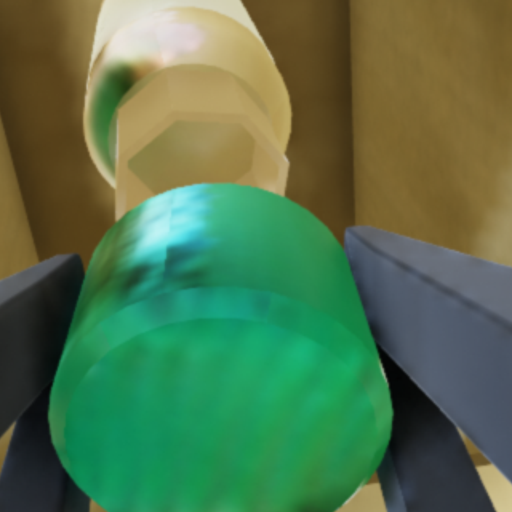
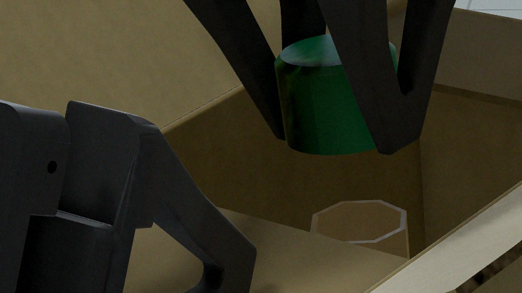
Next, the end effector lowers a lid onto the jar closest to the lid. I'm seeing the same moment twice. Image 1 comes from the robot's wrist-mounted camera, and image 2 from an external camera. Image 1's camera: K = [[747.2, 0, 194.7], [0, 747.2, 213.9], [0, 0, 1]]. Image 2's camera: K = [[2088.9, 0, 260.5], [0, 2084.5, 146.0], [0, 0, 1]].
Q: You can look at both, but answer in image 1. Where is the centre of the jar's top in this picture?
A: (201, 192)

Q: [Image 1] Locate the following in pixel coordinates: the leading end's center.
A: (219, 303)

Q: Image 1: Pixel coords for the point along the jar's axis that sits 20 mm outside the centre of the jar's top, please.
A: (217, 263)

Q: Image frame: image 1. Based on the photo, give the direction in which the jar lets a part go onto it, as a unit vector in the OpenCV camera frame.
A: [-0.09, -0.47, 0.88]

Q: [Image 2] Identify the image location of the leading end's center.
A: (345, 133)

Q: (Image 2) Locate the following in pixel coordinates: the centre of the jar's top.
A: (358, 220)

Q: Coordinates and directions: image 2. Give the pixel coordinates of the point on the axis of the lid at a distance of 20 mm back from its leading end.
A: (336, 60)

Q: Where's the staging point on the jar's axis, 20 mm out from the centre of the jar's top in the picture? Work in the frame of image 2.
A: (353, 151)

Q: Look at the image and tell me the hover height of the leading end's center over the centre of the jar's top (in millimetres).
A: 25.8 mm

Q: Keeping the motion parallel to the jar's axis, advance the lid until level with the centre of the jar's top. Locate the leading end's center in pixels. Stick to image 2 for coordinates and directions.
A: (352, 223)

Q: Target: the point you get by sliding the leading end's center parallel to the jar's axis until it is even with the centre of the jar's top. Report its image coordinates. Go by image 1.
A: (198, 203)

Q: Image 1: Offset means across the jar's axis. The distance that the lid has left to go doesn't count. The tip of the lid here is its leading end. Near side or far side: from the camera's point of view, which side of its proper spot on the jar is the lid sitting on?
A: Far side

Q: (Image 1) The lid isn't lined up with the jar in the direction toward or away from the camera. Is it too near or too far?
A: Too far

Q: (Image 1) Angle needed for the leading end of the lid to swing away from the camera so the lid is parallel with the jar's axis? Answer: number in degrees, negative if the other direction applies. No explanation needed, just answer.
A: -2

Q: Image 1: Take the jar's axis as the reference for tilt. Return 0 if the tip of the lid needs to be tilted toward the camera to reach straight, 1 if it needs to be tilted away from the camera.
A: 0

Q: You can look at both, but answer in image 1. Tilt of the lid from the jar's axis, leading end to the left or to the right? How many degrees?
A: Right, 5°

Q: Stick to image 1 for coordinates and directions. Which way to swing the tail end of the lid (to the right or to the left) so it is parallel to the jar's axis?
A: Right

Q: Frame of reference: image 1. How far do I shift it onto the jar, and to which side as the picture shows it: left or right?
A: 0.8 mm to the right

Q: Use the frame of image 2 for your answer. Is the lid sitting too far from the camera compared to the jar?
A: No

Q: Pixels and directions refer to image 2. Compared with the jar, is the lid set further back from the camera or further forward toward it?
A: Further forward
